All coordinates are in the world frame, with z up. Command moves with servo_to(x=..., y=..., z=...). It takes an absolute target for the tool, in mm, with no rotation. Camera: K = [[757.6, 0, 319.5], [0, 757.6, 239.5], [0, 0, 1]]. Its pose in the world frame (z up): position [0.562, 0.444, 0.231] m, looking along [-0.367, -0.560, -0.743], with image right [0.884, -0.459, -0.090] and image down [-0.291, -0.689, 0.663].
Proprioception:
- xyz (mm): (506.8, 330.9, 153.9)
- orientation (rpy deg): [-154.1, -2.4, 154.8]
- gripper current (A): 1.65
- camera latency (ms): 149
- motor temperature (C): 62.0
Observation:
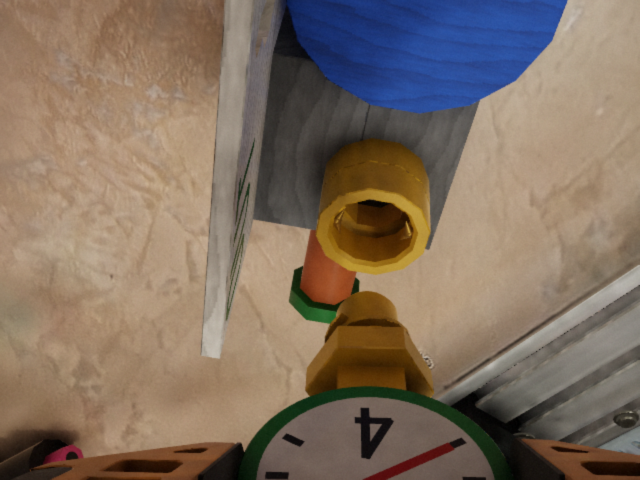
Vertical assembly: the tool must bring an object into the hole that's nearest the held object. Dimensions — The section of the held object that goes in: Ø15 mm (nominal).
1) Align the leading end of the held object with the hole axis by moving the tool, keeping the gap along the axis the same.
servo_to(x=510.5, y=337.4, z=153.9)
